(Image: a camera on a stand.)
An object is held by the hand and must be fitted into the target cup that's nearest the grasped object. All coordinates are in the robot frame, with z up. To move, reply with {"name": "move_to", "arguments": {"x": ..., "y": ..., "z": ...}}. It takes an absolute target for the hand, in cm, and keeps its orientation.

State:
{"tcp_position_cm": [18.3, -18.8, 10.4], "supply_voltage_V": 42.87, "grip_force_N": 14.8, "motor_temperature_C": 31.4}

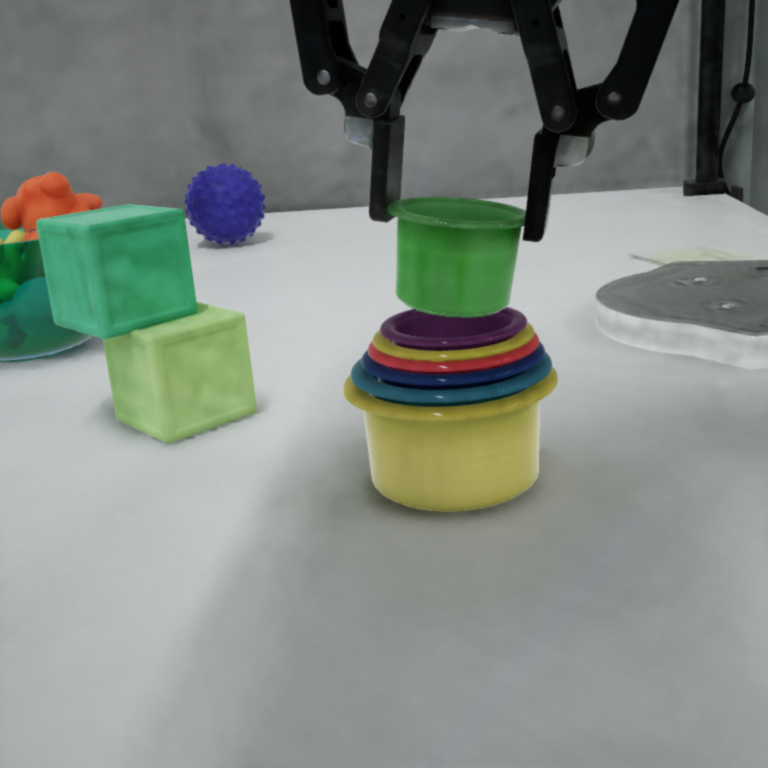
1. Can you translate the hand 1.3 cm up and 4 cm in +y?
{"name": "move_to", "arguments": {"x": 18.3, "y": -14.8, "z": 11.7}}
